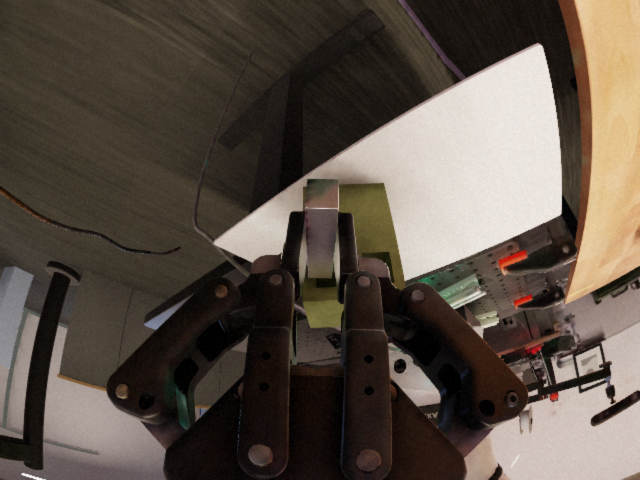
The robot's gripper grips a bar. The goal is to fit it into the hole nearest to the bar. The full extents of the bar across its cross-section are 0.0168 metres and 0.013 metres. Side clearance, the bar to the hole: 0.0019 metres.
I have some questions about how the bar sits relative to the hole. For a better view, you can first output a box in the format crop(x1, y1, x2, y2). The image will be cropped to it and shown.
crop(240, 180, 390, 330)
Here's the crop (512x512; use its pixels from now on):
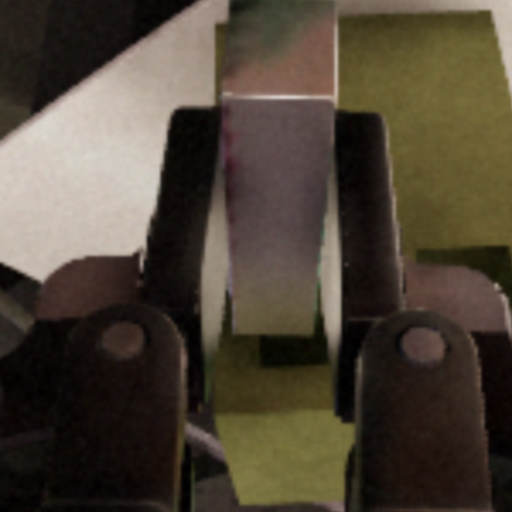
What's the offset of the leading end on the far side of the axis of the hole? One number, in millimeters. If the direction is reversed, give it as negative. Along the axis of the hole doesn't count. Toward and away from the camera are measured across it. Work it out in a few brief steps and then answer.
Leading end at (274, 291), hole at (299, 309)
Gap along the axis ≈ 3.5 mm
Pushed straight in, it lands at (275, 301)
Its miss has a component of 10.0 px further from the camera
Scale that way ≈ 5.31 px/mm
Offset = 10.0 / 5.31 = 1.9 mm
=> +1.9
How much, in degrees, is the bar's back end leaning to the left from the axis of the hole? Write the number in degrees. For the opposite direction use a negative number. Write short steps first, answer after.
Leading end at (274, 291)
50 mm back along its center line: (278, 90)
If it were straight, that would be at (254, 95)
The difference has a component of 24.0 px to the right
At about 8.24 px/mm, that's 24.0 / 8.24 = 2.9 mm
Its back end leans asin(2.9 / 50) = 3° that way, so its leading end points to the left
=> -3
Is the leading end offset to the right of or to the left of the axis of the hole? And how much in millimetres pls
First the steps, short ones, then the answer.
Leading end at (274, 291), hole at (299, 309)
Gap along the axis ≈ 3.5 mm
Pushed straight in, it lands at (275, 301)
Its miss has a component of 23.4 px to the left
Scale that way ≈ 5.99 px/mm
Offset = 23.4 / 5.99 = 3.9 mm
=> left, 3.9 mm
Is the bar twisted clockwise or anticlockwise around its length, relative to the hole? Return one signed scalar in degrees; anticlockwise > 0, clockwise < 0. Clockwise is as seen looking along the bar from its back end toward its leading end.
-4
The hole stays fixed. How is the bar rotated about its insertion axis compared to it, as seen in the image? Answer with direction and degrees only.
clockwise 4 degrees
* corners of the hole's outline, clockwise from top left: (248, 258), (346, 253), (354, 363), (250, 368)
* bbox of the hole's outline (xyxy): [248, 253, 354, 368]
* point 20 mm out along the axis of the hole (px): (296, 248)
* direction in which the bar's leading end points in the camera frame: [-0.01, 0.56, 0.83]
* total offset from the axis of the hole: 4.3 mm
